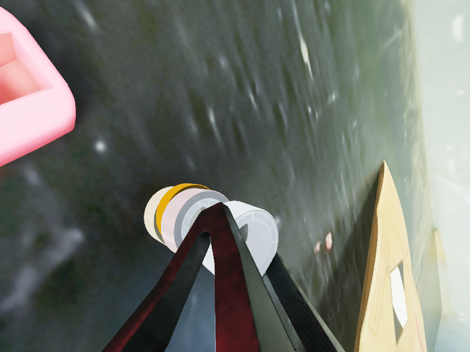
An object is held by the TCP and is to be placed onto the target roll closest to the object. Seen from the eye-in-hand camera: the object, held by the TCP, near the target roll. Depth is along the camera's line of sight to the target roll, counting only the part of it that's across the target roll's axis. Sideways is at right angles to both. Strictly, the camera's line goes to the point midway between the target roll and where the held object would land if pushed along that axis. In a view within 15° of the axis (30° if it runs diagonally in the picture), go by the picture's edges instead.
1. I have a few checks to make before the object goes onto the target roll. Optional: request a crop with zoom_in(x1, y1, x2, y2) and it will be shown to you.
zoom_in(130, 130, 290, 290)
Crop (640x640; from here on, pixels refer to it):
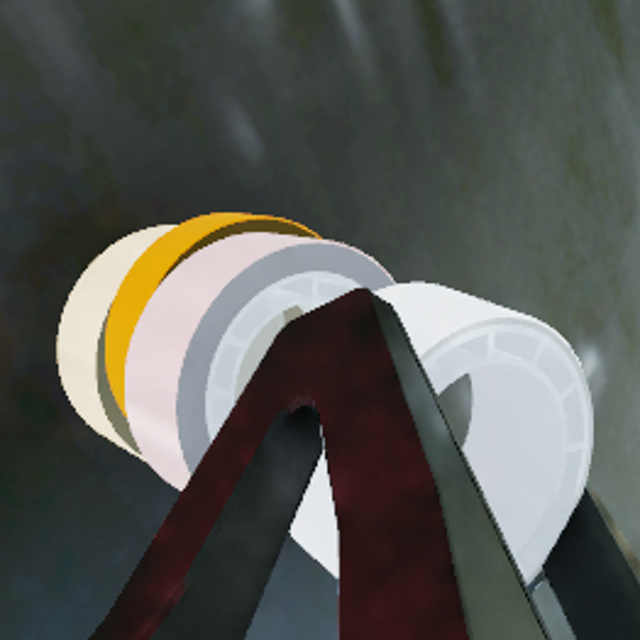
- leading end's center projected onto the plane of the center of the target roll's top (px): (290, 385)
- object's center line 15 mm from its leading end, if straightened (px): (478, 453)
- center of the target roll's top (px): (309, 385)
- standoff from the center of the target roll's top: 25 mm
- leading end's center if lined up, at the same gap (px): (416, 423)
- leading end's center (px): (396, 423)
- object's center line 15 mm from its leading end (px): (471, 467)

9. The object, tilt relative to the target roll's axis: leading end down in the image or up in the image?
up

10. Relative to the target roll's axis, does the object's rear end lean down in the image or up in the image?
down
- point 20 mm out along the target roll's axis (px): (392, 414)

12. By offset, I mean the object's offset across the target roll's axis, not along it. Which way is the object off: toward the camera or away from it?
Toward the camera, 3 mm.

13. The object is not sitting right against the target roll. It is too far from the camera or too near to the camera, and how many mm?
Too near to the camera, by 3 mm.
